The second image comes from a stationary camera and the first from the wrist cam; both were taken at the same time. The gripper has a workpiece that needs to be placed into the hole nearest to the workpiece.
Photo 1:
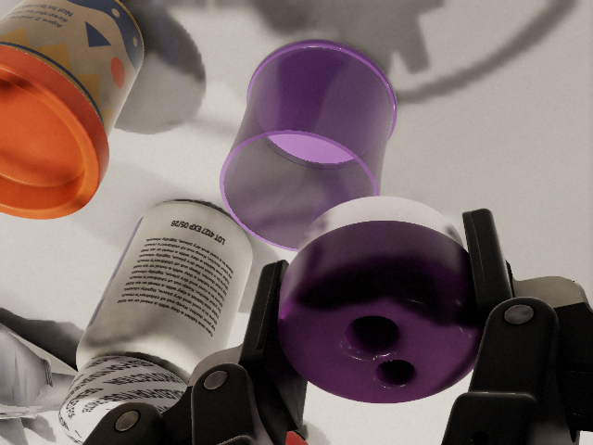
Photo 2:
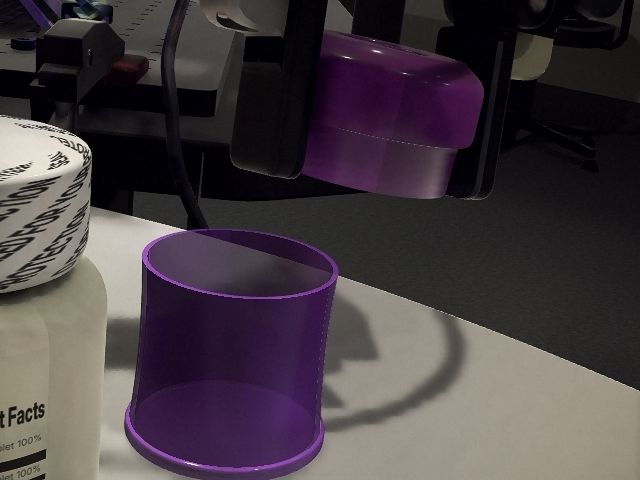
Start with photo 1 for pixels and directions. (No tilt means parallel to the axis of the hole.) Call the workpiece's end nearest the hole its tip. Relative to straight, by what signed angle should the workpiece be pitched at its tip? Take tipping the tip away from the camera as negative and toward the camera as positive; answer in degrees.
+5°
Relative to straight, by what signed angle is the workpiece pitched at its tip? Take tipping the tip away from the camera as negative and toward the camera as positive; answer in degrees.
-5°
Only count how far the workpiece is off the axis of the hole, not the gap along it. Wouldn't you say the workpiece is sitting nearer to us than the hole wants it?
Yes
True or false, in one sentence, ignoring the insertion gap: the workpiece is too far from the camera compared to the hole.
False, it is not too far from the camera.
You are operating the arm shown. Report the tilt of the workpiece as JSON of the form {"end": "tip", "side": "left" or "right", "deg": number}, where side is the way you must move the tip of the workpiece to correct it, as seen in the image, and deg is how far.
{"end": "tip", "side": "right", "deg": 6}
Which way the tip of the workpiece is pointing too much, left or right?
It points too much to the left.
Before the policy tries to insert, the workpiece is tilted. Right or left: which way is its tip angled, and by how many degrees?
Left, 6 degrees
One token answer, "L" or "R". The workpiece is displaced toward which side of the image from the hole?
R
